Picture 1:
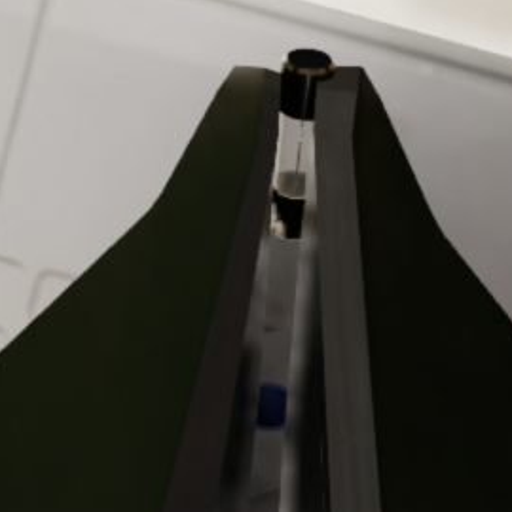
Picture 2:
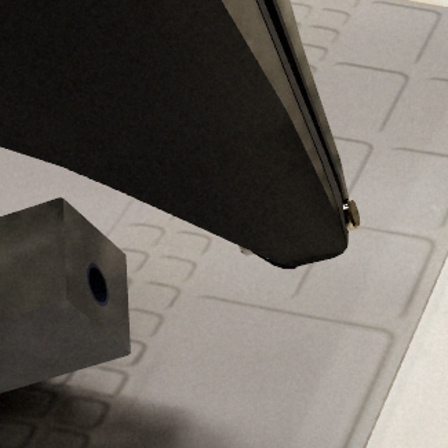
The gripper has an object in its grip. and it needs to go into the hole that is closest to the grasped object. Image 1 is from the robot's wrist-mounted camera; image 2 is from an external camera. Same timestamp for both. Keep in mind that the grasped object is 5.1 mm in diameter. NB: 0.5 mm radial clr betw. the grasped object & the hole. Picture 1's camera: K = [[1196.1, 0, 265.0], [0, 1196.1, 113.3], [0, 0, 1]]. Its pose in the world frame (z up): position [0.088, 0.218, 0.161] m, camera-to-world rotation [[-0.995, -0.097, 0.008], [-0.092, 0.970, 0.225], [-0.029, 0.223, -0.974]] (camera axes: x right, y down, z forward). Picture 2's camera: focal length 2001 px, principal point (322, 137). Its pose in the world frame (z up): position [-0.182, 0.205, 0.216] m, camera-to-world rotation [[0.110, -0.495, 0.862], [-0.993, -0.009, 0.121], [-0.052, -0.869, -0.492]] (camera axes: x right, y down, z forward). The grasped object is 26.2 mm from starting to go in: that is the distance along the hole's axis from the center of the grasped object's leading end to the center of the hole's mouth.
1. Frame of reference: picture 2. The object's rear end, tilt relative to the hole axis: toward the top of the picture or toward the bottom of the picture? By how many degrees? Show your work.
Leading end at (241, 241)
10 mm back along its center line: (299, 226)
If it were straight, that would be at (297, 223)
The difference has a component of 3.4 px toward the bottom of the picture
At about 6.28 px/mm, that's 3.4 / 6.28 = 0.5 mm
Its rear end leans asin(0.5 / 10) = 3° that way, so its leading end points toward the top of the picture
Final answer: 3° down
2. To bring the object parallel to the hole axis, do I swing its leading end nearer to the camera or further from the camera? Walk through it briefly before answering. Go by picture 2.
If it were straight, the object would be seen about 70° from end-on
It's seen about 72° from end-on
Its rear end leans 72 - 70 = 2° further from the camera, so its leading end points nearer to the camera
Final answer: further
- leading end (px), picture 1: (291, 227)
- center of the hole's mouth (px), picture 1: (268, 406)
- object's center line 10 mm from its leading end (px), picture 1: (300, 144)
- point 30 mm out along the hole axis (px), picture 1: (291, 198)
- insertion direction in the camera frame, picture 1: [-0.08, 0.83, 0.55]
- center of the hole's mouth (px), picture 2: (97, 284)
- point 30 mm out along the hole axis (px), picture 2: (262, 233)
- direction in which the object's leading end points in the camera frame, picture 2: [-0.94, 0.24, 0.26]
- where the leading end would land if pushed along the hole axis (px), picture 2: (97, 285)
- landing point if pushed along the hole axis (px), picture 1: (270, 406)
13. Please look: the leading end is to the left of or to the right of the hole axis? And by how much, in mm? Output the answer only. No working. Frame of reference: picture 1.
0.3 mm right
